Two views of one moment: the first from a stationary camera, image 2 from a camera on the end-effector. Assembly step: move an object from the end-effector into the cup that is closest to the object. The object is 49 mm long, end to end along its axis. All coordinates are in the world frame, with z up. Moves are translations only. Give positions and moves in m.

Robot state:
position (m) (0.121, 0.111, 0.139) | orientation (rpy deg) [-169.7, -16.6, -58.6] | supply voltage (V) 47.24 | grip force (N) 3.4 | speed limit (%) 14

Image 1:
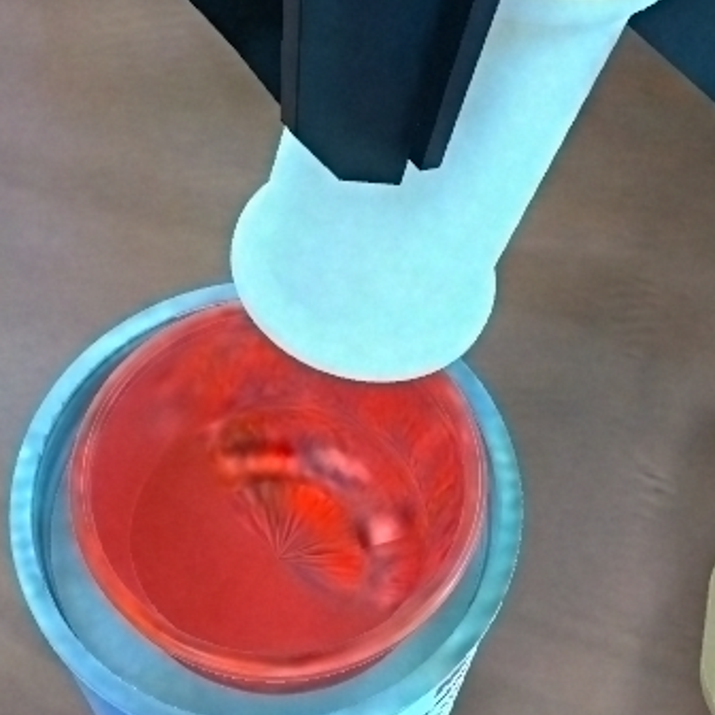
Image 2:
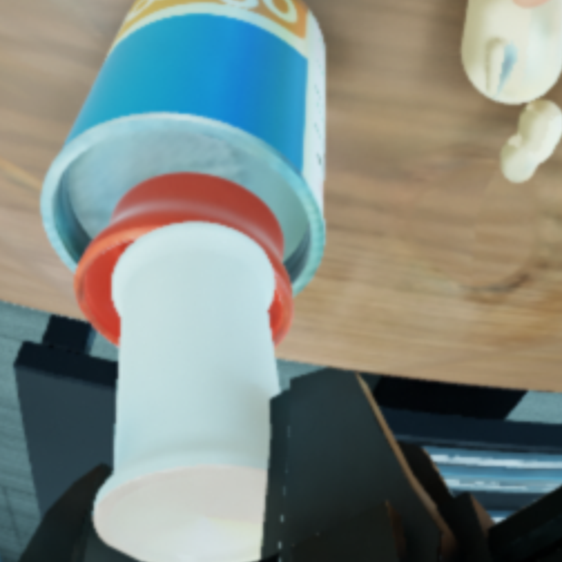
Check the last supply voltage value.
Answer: 47.24 V
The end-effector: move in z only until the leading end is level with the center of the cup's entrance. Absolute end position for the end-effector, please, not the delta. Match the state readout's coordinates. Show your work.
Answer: Now at (0.121, 0.111, 0.139)
Move by (0.000, 0.000, -0.010)
x: 0.121 + 0.000 = 0.121
y: 0.111 + 0.000 = 0.111
z: 0.139 - 0.010 = 0.129
So: (0.121, 0.111, 0.129)
